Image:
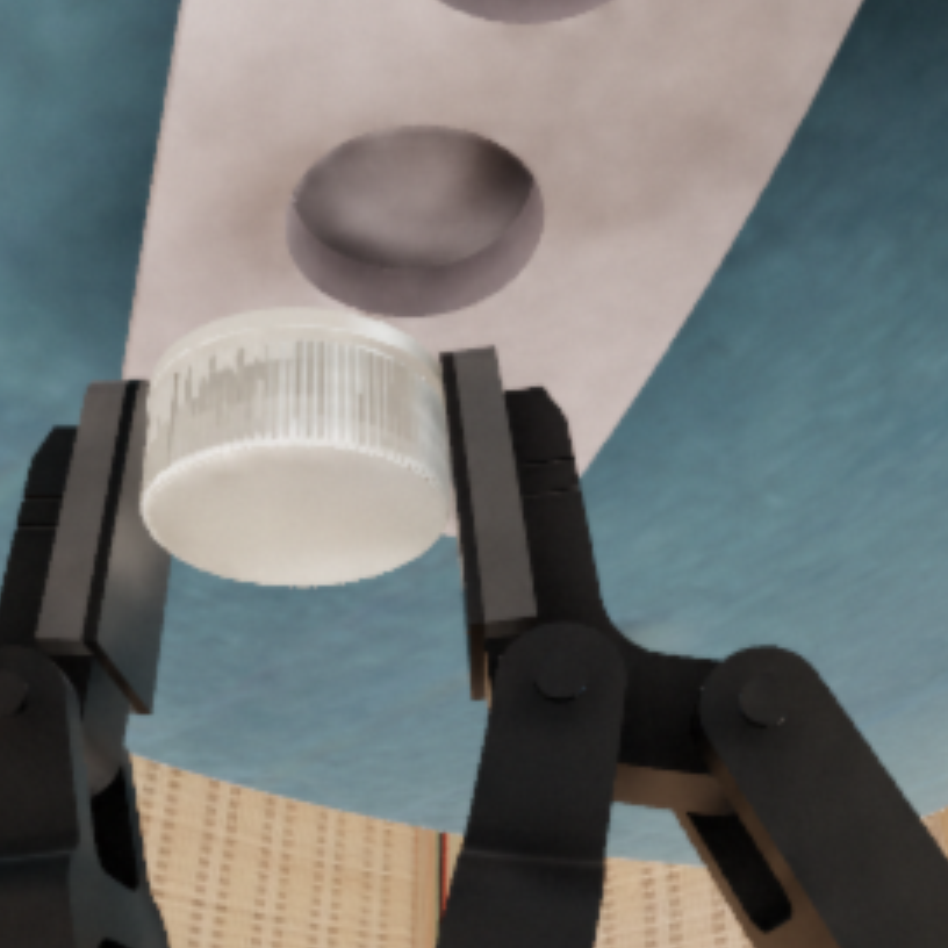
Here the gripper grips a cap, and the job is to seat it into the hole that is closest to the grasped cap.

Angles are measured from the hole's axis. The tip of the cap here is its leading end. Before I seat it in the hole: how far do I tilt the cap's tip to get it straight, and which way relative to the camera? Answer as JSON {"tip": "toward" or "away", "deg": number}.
{"tip": "away", "deg": 3.0}
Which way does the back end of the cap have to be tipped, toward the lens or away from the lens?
Toward the lens
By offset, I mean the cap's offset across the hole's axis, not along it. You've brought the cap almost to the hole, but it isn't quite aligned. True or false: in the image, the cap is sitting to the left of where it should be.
True
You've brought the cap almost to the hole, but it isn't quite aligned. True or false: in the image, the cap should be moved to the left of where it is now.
False
